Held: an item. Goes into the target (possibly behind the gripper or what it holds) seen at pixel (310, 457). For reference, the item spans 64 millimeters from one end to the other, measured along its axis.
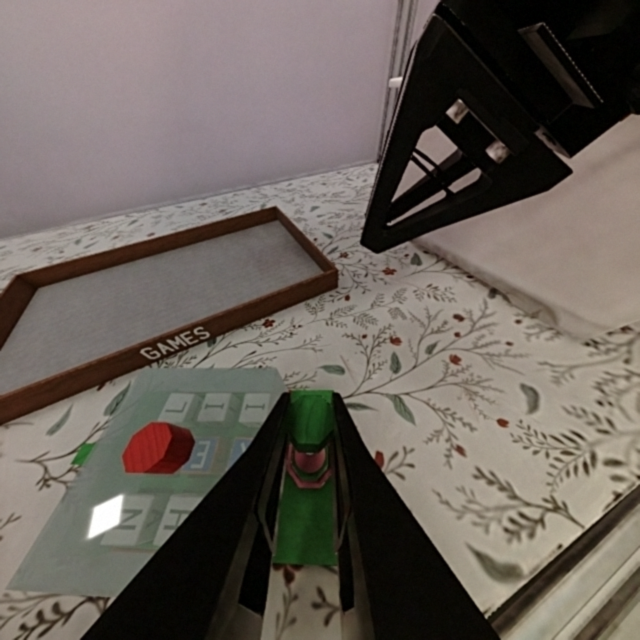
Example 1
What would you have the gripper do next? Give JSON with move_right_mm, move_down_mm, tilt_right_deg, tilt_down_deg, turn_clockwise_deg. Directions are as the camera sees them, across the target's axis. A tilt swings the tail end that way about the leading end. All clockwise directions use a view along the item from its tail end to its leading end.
{"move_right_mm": -0.4, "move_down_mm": -1.9, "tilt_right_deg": -5, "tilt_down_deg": 11, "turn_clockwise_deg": 0}
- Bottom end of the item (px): (310, 460)
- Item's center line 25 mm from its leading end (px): (310, 446)
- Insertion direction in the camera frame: [0.06, 0.62, 0.78]
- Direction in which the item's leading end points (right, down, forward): [-0.03, 0.76, 0.64]
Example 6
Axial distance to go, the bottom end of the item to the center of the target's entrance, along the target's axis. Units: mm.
Unclear when looking along the axis: about 0 to 15 mm. A look from the side would help.
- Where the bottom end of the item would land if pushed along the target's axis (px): (311, 460)
